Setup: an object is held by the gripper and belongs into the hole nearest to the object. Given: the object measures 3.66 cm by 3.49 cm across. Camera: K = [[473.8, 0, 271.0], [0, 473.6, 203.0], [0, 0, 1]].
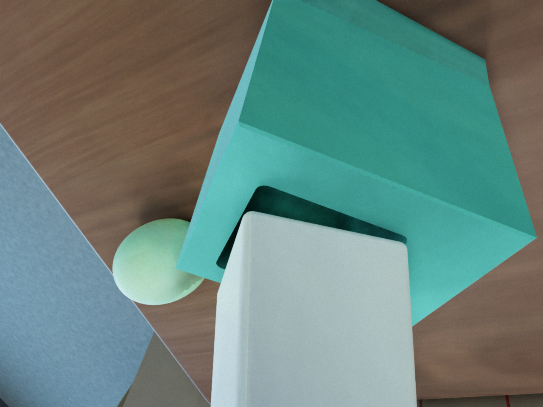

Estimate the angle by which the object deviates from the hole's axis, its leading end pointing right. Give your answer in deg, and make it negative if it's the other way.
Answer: -5
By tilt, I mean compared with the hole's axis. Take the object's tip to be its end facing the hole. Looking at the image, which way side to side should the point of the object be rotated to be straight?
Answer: Right
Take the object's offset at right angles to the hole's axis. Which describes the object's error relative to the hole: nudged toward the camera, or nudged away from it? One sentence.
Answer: It's nudged toward the camera.
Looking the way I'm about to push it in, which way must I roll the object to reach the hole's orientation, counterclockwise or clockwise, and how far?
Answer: Clockwise, 7°.
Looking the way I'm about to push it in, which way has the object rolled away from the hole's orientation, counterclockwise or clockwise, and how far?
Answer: Counterclockwise, 7°.
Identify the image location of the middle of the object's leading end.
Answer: (304, 269)
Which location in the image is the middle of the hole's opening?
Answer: (304, 253)
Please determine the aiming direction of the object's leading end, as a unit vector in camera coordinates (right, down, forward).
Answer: [0.05, -0.73, 0.68]
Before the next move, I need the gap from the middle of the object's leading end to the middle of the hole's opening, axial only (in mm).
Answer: 6.1 mm
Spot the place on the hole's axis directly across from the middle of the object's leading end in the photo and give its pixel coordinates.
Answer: (302, 273)
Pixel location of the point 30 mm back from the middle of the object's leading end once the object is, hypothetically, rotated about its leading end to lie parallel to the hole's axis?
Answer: (292, 395)
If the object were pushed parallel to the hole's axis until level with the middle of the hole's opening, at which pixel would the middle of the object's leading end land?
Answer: (306, 248)
